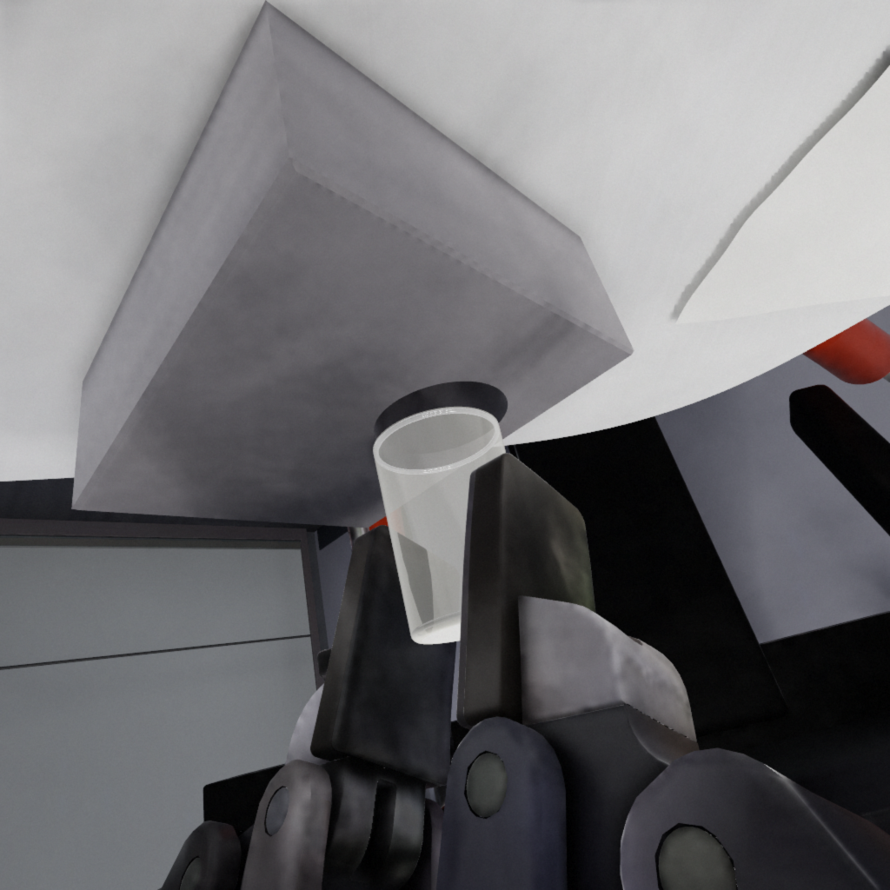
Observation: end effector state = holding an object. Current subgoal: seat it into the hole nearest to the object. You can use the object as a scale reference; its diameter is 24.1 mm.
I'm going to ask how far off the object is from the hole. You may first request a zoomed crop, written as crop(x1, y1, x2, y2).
crop(290, 310, 560, 580)
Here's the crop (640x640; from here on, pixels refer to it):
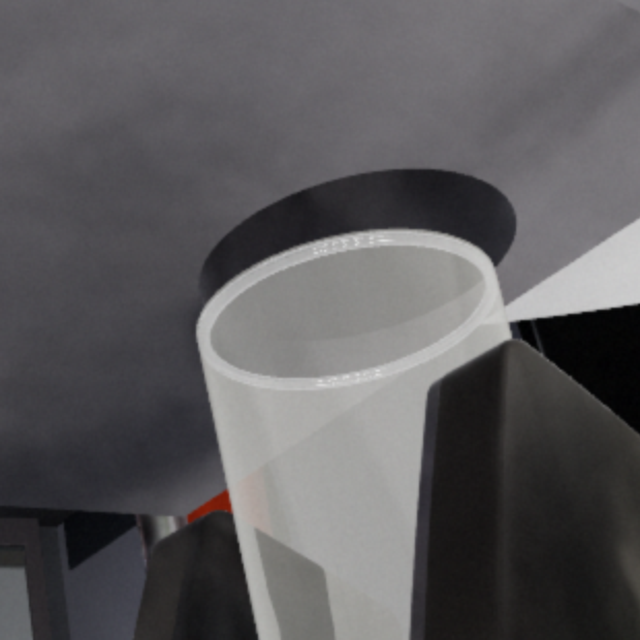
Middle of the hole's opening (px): x=359, y=263
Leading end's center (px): x=348, y=312
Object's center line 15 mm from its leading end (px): x=388, y=488
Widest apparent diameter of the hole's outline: 325 px
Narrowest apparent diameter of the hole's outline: 156 px
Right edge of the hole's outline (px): x=516, y=223
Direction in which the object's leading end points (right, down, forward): [-0.21, -0.87, 0.45]
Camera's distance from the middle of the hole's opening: 9.9 cm
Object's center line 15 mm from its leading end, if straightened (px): x=391, y=488
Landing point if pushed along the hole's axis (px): x=342, y=288

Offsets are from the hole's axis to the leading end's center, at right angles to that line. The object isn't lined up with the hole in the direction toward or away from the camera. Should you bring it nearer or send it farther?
Nearer

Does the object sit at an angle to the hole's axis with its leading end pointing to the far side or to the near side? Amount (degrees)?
1° to the far side

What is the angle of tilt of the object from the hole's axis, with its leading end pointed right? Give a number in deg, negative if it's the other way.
1

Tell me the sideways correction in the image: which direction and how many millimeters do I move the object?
Right, 1.8 mm

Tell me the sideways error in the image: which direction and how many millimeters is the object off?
Left, 1.8 mm
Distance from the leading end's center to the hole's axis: 3.8 mm
